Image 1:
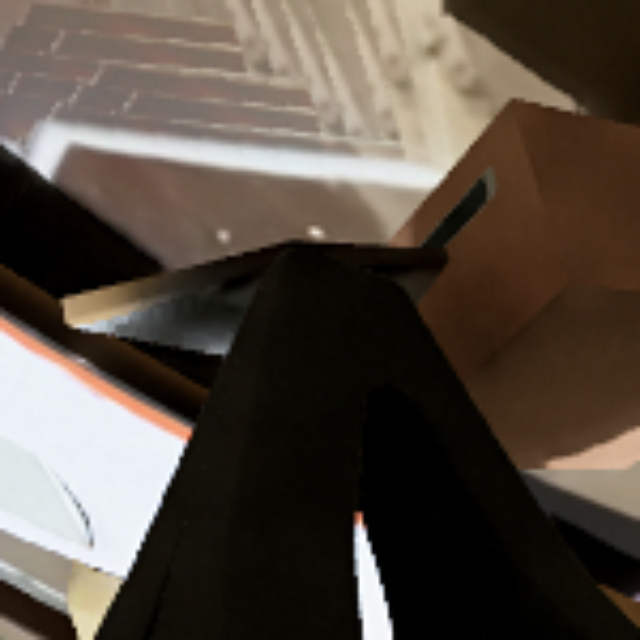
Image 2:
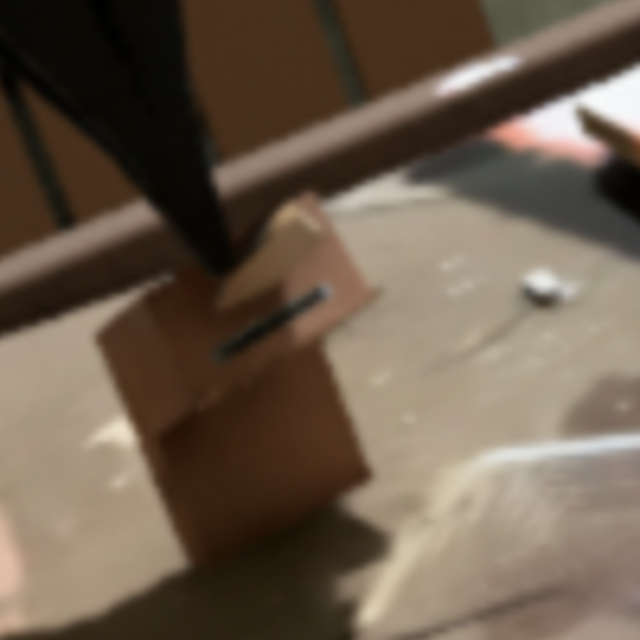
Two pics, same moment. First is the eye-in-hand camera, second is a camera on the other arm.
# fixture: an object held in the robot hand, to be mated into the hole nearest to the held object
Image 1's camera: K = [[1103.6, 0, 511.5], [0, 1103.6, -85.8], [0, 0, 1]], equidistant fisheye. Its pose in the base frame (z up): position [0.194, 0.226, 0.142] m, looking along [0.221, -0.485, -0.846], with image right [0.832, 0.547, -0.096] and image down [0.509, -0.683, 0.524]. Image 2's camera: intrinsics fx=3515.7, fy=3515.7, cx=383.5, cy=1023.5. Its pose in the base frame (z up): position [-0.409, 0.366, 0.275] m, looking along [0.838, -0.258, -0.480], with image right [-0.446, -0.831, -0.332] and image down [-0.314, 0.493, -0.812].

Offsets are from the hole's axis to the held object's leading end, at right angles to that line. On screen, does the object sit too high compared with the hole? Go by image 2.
Yes

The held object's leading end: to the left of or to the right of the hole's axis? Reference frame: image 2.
Left

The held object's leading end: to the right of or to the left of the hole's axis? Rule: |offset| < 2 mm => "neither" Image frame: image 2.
Left

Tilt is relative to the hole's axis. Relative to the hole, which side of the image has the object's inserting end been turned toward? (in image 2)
Right

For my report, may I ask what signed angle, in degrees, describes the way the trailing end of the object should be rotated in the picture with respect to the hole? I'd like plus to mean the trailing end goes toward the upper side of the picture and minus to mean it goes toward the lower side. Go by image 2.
-11°

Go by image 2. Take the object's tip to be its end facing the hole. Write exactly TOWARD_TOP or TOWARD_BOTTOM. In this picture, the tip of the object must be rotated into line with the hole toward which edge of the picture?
TOWARD_TOP
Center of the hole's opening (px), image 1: [428, 250]
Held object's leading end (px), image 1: [424, 297]
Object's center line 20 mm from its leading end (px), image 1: [263, 308]
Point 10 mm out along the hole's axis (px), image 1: [352, 238]
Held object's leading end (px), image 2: [255, 291]
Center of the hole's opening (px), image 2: [271, 322]
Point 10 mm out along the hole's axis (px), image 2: [284, 313]
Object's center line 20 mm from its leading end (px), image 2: [274, 251]
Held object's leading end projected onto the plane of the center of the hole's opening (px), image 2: [252, 293]
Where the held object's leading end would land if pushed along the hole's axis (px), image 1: [441, 299]

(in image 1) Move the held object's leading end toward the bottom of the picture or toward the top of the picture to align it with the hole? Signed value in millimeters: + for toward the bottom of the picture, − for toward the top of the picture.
-5.4

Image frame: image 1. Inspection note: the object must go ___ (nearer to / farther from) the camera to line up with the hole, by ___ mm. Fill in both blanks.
Farther from, 4.1 mm
